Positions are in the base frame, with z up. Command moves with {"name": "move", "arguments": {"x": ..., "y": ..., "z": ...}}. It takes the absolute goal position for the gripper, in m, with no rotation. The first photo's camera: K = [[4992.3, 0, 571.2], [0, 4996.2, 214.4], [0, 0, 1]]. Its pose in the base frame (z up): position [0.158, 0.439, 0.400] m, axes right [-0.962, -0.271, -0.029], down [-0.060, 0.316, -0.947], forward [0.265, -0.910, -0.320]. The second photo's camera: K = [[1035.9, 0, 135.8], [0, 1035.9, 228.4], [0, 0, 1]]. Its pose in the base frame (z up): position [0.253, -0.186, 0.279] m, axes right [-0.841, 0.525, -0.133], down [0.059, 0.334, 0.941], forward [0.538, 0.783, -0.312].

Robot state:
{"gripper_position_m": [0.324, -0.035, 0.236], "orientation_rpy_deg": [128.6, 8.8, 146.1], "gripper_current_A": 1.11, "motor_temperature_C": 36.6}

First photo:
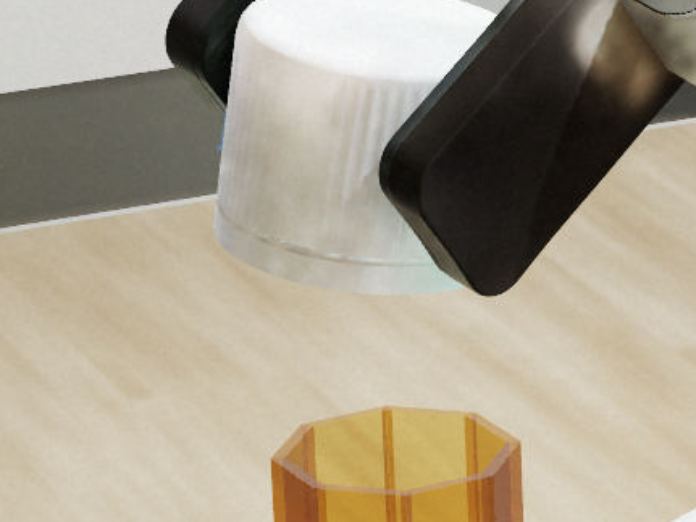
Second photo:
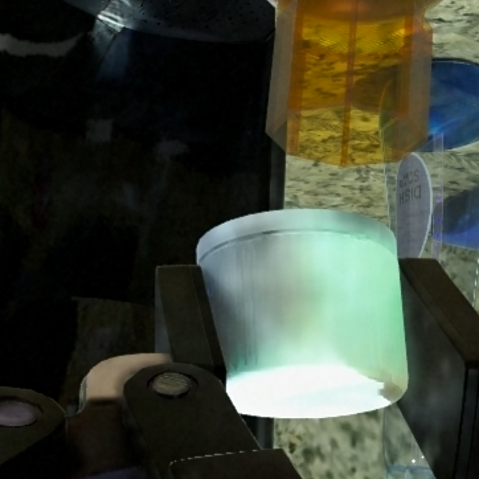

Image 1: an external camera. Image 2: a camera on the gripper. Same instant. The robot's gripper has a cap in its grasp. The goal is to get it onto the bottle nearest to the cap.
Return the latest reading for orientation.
[128.6, 8.8, 146.1]
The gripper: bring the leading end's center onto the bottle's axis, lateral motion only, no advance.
{"name": "move", "arguments": {"x": 0.319, "y": -0.029, "z": 0.236}}
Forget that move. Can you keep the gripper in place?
{"name": "move", "arguments": {"x": 0.324, "y": -0.035, "z": 0.236}}
